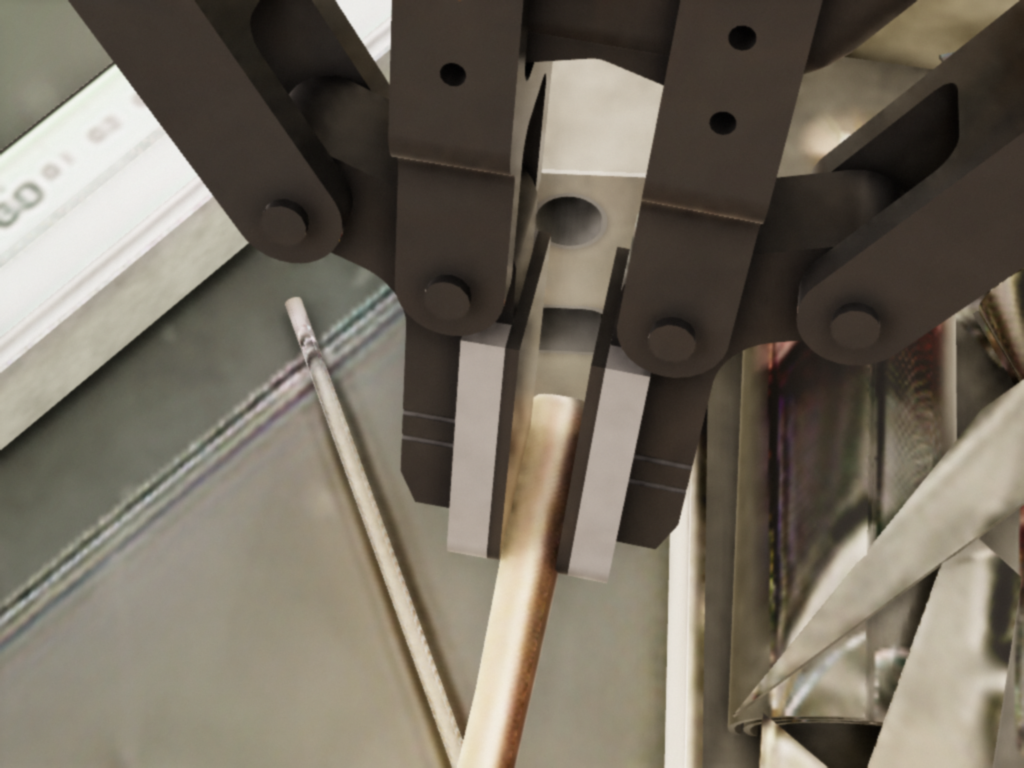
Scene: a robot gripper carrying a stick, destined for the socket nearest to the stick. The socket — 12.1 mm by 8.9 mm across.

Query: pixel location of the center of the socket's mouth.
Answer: (564, 329)
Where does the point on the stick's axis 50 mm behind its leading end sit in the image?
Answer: (491, 725)
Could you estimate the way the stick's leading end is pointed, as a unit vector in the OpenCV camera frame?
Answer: [0.18, -0.73, 0.66]
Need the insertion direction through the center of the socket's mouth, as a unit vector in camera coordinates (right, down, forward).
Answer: [0.06, -0.75, 0.65]
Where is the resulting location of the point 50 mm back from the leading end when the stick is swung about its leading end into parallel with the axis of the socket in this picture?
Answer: (544, 735)
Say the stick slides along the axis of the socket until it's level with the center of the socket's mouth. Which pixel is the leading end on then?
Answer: (567, 321)
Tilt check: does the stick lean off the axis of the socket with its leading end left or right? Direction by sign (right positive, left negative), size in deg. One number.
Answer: 7
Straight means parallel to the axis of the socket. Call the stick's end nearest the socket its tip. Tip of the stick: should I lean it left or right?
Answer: Left.
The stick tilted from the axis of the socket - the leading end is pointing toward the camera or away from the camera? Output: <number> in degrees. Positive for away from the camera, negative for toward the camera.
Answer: 1
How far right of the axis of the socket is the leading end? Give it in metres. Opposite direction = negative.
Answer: 0.0002
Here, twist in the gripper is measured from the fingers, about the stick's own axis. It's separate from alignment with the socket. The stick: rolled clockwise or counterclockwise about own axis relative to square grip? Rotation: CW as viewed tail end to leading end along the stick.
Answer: counterclockwise
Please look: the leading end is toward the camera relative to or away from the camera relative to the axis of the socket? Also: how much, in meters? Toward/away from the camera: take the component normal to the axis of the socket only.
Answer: toward, 0.0018 m
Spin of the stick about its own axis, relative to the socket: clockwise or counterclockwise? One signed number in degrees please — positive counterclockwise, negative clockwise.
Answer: -1
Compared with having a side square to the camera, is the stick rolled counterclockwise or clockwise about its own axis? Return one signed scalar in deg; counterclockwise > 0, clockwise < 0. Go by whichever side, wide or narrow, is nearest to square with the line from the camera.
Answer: 5
